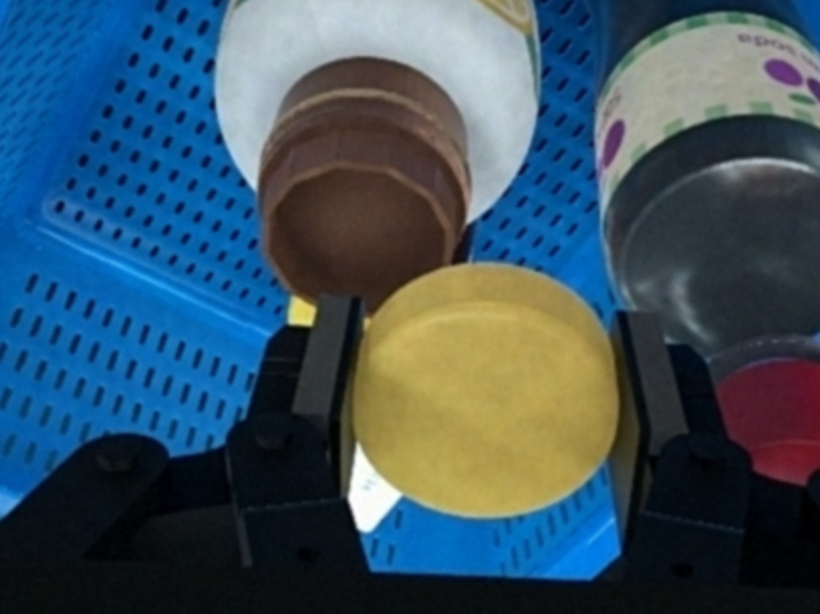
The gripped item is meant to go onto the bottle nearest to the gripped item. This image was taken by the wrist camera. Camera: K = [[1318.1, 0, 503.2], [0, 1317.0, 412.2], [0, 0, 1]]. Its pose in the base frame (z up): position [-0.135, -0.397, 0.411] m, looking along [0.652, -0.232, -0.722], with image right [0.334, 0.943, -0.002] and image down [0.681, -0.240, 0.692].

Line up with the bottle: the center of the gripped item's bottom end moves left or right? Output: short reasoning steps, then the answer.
Leading end at (486, 369), bottle at (357, 244)
Gap along the axis ≈ 33.3 mm
Pushed straight on, it lands at (488, 243)
Its miss has a component of 130.4 px right
Scale that way ≈ 5.69 px/mm
Offset = 130.4 / 5.69 = 22.9 mm
=> Left

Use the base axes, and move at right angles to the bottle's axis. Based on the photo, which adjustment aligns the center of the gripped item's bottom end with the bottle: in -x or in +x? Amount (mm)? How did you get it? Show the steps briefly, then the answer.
Move right ≈ -22.9 mm, along [0.43, 0.90, 0.00]
Move away from the camera ≈ 2.6 mm, along [0.90, -0.43, 0.00]
x: -22.9 × 0.43 + 2.6 × 0.9 = -7.5 mm
=> -x, 7.5 mm

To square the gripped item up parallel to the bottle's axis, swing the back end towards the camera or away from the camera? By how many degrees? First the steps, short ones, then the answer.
Leading end at (486, 369)
10 mm back along its center line: (485, 407)
If it were straight, that would be at (485, 413)
The difference has a component of 5.7 px towards the camera
At about 4.76 px/mm, that's 5.7 / 4.76 = 1.2 mm
Its back end leans asin(1.2 / 10) = 7° that way, so its leading end points away from the camera
=> Away, 7°

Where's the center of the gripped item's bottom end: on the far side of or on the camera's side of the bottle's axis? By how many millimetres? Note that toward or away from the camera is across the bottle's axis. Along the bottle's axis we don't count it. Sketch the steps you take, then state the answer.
Leading end at (486, 369), bottle at (357, 244)
Gap along the axis ≈ 33.3 mm
Pushed straight on, it lands at (488, 243)
Its miss has a component of 12.0 px towards the camera
Scale that way ≈ 4.58 px/mm
Offset = 12.0 / 4.58 = 2.6 mm
=> Camera's side, 2.6 mm

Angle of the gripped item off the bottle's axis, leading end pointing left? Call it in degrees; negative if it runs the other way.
-1

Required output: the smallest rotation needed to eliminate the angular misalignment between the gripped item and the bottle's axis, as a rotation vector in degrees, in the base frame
[2, 6, 0]

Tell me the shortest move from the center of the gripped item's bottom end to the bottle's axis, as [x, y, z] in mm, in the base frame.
[-7.5, -21.8, 0.0]

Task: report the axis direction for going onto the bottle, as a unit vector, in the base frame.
[0.00, 0.00, -1.00]
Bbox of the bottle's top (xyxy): [260, 161, 454, 318]
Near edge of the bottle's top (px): (360, 161)
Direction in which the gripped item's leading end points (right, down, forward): [0.00, -0.60, 0.80]
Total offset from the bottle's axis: 23.1 mm
